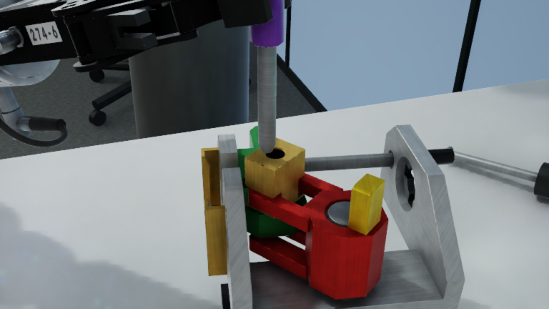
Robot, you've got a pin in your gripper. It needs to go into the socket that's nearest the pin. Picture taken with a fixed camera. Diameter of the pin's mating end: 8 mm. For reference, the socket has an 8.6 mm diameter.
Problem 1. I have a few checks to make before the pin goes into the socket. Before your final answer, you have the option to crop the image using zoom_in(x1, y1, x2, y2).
zoom_in(210, 90, 310, 190)
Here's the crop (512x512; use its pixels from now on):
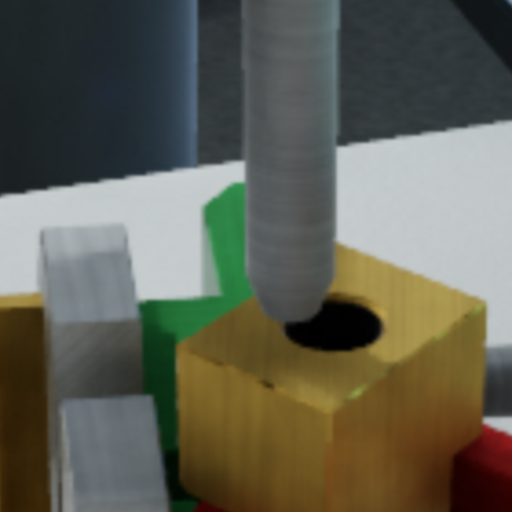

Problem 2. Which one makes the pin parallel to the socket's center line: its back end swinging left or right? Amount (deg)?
right, 1°

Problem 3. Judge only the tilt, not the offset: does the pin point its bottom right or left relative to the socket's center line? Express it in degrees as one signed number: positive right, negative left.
1

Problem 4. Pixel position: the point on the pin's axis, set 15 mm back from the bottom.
[290, 161]

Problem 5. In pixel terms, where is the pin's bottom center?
[290, 310]

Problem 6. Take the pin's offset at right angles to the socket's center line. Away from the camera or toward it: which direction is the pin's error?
Toward the camera.

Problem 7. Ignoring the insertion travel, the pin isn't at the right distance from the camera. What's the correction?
Move it farther from the camera.

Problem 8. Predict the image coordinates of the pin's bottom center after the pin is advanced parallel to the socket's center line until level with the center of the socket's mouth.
[289, 354]

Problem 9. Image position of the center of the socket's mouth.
[332, 322]

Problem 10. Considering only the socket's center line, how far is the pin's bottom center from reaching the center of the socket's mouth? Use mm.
5 mm

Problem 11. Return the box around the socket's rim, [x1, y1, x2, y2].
[285, 297, 380, 348]

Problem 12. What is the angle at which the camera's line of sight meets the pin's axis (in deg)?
59°

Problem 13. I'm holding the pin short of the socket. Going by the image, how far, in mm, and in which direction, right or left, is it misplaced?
4 mm, left

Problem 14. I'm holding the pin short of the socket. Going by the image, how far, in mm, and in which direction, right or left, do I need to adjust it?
4 mm, right

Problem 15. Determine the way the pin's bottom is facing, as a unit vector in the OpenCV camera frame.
[-0.01, 0.86, 0.52]
